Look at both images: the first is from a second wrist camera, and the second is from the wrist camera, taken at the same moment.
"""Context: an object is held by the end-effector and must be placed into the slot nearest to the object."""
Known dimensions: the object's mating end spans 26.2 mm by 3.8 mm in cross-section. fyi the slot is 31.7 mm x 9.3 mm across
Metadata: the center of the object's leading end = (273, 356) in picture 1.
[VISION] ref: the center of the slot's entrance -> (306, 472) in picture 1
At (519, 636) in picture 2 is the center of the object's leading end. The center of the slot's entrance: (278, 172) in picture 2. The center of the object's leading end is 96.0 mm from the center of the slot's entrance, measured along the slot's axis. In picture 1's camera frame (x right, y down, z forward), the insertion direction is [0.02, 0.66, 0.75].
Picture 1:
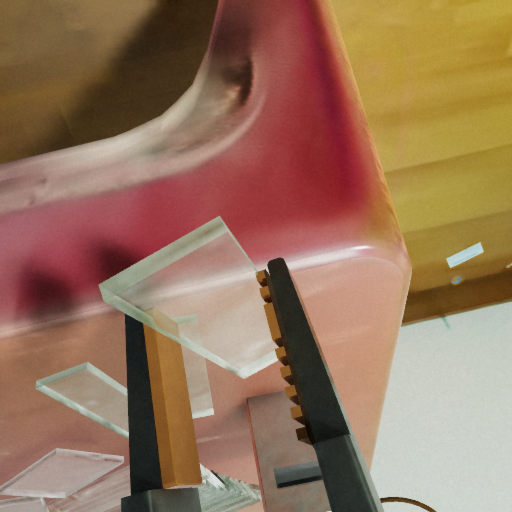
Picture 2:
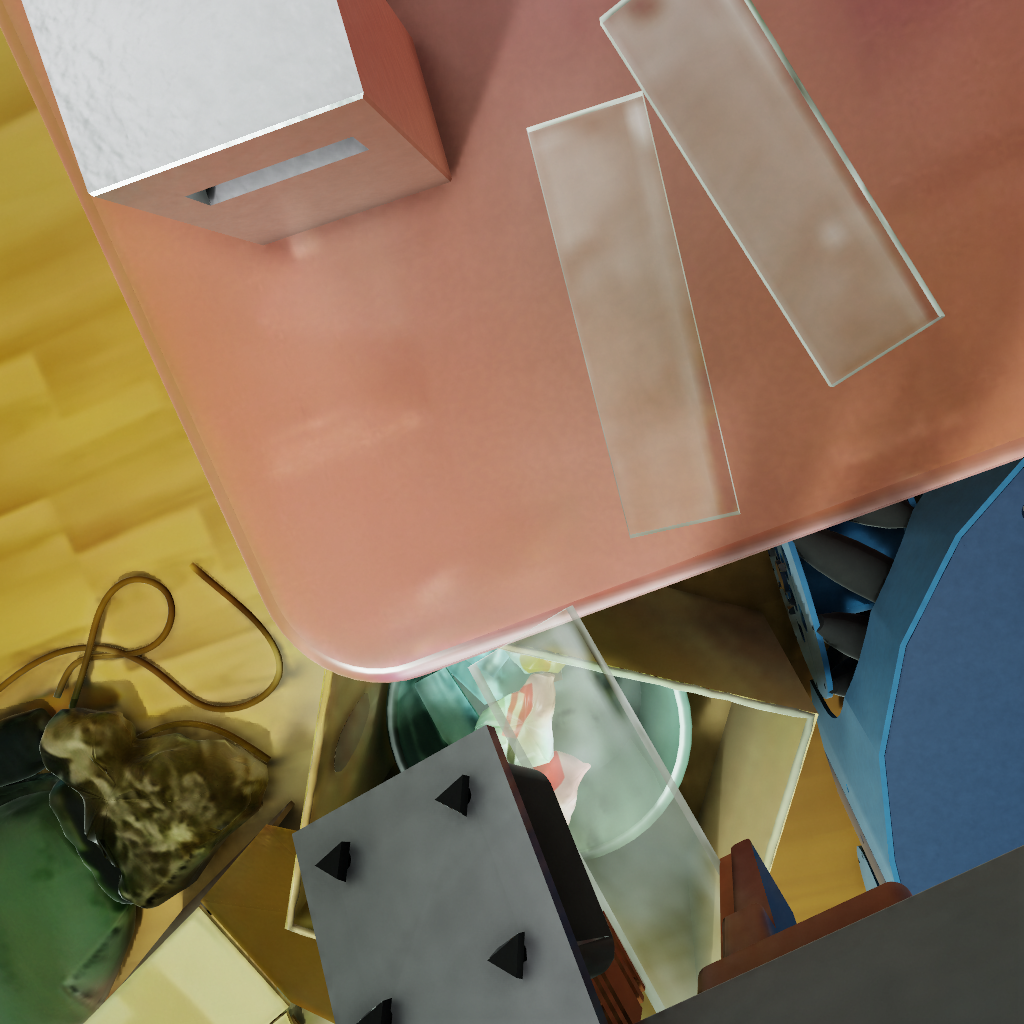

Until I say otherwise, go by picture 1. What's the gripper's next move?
Swing the object's rear end 11 degrees to the right and 20 degrees away from the viewer, pivoting on its leading end. Roll it 13 degrees clockwise, as seen from its rear end. Shift the object 1.86 cm to the right and 0.80 cm toward the viewer. Then guide it straight in.
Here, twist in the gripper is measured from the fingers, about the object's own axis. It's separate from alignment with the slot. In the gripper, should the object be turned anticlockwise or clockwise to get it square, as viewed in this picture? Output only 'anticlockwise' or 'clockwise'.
clockwise
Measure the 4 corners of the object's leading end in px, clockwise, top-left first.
(239, 369), (302, 334), (307, 344), (244, 379)
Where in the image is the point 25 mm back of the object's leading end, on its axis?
(255, 341)
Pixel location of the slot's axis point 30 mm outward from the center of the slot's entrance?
(310, 451)
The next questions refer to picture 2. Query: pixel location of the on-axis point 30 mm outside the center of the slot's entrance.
(330, 340)
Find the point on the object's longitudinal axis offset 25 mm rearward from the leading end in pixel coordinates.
(581, 746)
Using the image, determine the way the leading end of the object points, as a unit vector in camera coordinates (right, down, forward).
[-0.50, -0.85, 0.16]
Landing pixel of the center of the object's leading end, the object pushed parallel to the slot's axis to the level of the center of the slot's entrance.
(379, 162)
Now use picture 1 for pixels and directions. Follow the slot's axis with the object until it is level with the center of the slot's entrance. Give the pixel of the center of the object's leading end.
(271, 450)
